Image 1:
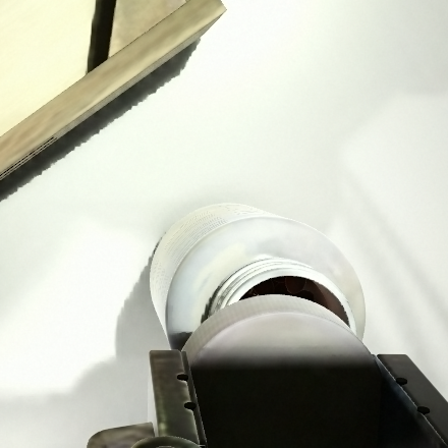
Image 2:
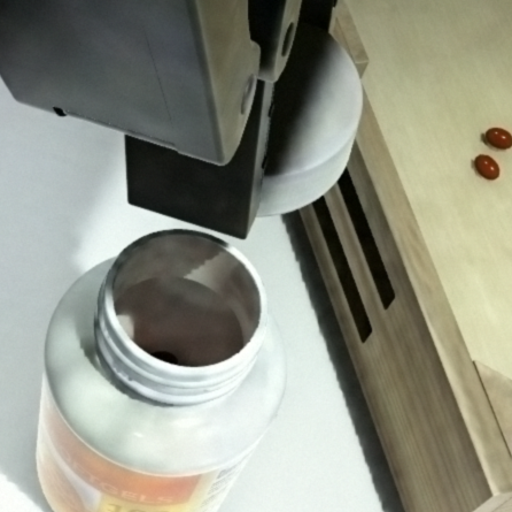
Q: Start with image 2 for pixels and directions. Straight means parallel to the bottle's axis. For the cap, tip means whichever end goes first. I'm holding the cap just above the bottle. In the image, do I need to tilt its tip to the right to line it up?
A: No
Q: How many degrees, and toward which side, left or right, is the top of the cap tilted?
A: 5 degrees, left
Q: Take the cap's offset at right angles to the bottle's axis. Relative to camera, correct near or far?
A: Near
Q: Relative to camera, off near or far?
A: Far
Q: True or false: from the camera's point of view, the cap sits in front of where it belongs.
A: False
